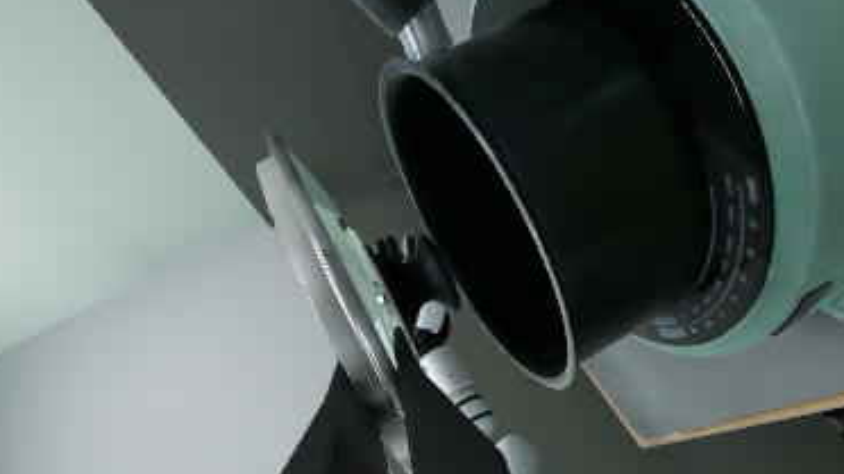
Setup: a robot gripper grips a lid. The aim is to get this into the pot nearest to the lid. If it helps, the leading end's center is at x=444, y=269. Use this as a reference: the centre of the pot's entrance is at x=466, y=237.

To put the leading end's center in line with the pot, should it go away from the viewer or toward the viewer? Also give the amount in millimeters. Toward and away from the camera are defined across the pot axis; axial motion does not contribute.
Hard to tell from this view: probably between 8 mm toward and 14 mm away. I'd look again from closer, or from another side.
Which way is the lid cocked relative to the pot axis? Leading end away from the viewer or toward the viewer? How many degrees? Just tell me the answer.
away, 1.3°
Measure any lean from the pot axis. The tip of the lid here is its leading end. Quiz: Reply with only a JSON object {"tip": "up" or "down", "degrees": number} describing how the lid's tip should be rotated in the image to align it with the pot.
{"tip": "up", "degrees": 2.3}
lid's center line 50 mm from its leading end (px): x=361, y=310
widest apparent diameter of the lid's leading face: 74 px
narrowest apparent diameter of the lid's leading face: 14 px
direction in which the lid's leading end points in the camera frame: [0.89, -0.44, 0.12]
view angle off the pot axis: 76.2°
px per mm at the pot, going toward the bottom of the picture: 1.8
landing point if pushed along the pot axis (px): x=474, y=253
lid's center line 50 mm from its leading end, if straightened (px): x=363, y=313
